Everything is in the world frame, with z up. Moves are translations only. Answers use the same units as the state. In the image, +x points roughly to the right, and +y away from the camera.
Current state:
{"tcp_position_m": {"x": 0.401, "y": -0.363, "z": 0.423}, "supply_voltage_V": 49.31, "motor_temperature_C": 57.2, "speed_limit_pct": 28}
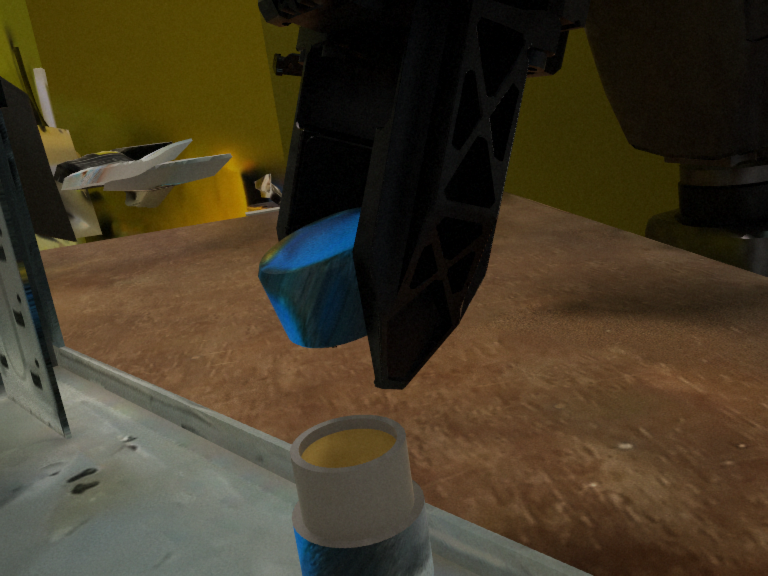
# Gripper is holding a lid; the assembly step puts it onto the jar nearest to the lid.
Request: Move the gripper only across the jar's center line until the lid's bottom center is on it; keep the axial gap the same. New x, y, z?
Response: {"x": 0.395, "y": -0.372, "z": 0.423}
